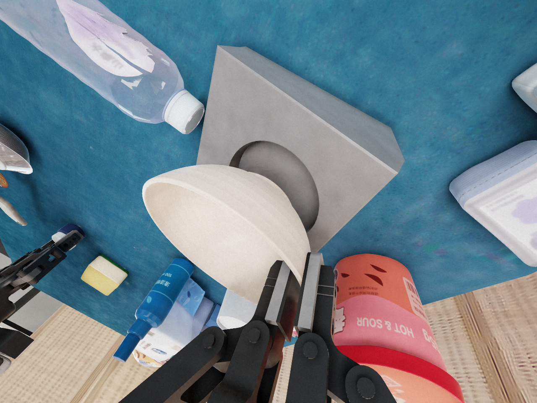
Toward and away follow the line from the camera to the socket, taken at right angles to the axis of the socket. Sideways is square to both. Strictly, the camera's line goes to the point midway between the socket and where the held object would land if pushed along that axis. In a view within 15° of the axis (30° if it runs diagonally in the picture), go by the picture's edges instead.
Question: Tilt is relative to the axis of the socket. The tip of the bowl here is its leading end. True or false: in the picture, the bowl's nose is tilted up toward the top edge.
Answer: True

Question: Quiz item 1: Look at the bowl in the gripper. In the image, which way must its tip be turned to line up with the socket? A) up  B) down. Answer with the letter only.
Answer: B

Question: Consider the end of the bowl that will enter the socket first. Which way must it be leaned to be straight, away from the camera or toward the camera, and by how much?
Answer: Away from the camera, 8°

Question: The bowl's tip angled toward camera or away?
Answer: toward
